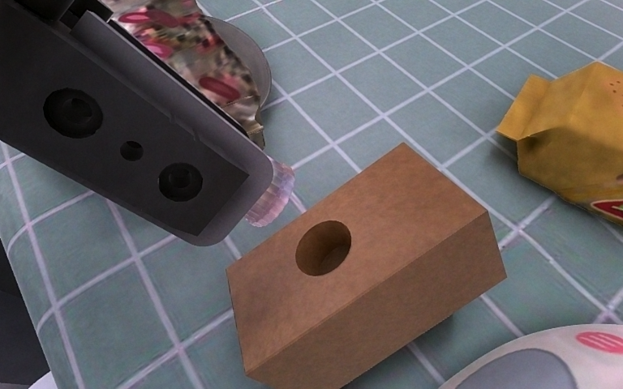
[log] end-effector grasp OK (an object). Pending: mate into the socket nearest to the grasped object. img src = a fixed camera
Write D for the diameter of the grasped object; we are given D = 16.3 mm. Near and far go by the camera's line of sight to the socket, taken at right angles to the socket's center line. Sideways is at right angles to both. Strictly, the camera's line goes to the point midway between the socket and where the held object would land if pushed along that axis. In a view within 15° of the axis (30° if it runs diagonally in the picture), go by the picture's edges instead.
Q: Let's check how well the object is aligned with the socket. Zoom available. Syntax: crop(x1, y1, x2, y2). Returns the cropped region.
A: crop(200, 169, 420, 389)
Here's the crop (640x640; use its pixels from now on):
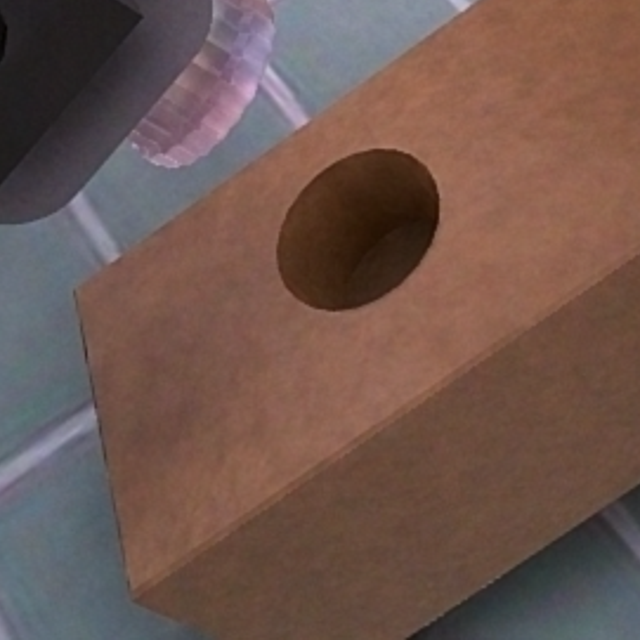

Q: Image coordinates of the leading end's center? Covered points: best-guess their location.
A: [215, 81]

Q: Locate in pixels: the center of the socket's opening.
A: [355, 225]

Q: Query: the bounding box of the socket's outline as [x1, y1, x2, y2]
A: [276, 148, 440, 311]

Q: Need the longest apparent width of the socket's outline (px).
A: 186 px

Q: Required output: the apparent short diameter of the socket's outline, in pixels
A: 137 px

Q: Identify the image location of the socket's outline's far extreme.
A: [311, 179]

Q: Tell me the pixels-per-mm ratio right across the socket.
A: 9.9

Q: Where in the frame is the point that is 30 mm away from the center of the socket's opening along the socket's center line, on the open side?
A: [185, 43]

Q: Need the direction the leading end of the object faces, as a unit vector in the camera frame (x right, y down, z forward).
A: [0.74, 0.47, 0.48]

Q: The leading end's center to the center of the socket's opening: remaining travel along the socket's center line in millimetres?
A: 27.1 mm

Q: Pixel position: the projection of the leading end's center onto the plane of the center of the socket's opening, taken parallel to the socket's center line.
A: [367, 243]

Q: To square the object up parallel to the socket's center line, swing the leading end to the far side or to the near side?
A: Far side

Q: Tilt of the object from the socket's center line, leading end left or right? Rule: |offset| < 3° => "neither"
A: Right

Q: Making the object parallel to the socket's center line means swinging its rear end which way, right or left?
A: Right

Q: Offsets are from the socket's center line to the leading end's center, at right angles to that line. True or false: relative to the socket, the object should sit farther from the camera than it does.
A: True

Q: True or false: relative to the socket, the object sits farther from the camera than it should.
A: False

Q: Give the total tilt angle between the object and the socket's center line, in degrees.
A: 19°
